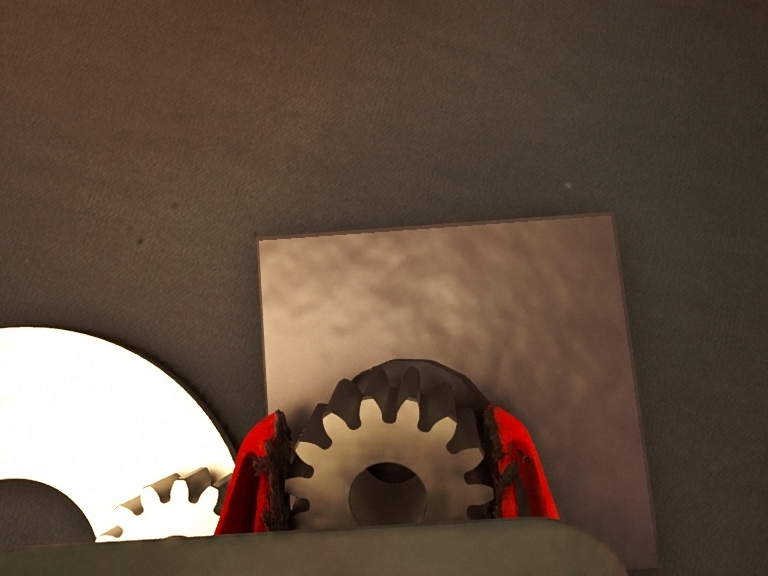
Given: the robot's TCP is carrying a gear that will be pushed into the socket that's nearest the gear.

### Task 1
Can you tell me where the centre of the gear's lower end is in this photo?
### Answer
(393, 452)
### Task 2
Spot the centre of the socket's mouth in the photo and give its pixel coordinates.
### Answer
(411, 452)
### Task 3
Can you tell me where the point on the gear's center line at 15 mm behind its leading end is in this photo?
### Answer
(390, 478)
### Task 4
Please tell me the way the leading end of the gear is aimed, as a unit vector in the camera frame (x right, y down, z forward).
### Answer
[0.06, -0.13, 0.99]
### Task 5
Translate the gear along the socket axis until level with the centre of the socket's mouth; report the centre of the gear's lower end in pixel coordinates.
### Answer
(392, 448)
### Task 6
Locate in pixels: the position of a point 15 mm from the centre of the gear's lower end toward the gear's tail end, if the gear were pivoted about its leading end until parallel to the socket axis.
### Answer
(396, 459)
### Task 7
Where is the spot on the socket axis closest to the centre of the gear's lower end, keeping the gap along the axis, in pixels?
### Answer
(413, 455)
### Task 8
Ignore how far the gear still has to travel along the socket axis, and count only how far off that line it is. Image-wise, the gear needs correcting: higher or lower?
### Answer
Lower
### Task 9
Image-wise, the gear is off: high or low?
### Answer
High
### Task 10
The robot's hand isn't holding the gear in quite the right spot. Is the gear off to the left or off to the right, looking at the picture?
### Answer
It's off to the left.
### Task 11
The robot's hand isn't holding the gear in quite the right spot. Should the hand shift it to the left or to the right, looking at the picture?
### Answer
It should shift it to the right.
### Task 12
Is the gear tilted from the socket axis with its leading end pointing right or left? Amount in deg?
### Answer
5° right
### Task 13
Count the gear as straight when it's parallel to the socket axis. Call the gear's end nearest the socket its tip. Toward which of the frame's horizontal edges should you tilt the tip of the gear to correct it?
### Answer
Toward the bottom edge
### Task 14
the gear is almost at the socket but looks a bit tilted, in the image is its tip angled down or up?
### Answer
its tip is angled up.
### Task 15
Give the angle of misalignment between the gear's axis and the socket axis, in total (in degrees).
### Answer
16
